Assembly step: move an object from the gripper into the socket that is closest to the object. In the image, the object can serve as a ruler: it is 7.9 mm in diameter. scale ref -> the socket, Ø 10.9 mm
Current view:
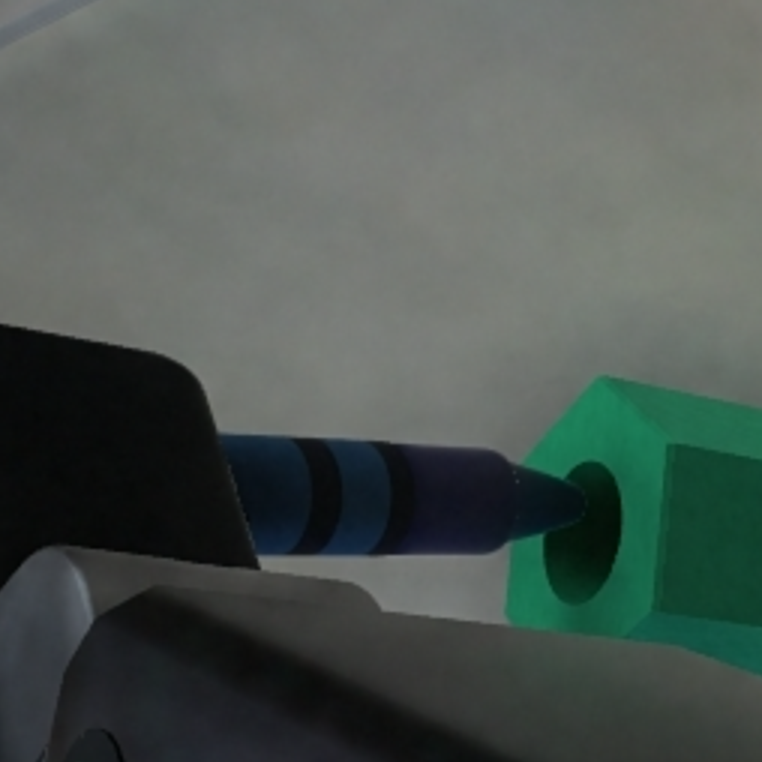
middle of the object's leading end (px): [579, 503]
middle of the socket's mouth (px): [581, 532]
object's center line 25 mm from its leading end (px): [300, 496]
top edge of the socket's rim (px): [594, 460]
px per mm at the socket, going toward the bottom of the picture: 13.4
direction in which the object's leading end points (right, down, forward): [0.73, 0.06, 0.69]
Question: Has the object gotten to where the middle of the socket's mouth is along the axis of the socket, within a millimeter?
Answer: yes
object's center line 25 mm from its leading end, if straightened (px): [272, 450]
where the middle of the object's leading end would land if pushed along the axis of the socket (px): [587, 505]
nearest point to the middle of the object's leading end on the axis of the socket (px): [574, 531]
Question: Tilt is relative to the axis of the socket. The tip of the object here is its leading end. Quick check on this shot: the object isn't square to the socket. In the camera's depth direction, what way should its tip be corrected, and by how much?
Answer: Toward the camera, 11°
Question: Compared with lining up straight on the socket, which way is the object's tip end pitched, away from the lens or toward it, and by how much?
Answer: Away from the lens, 11°
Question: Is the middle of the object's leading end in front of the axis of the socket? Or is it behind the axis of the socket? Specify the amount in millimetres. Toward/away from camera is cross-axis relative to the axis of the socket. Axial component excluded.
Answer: in front, 0.1 mm
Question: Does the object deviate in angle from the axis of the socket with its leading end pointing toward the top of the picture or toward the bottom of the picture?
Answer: up
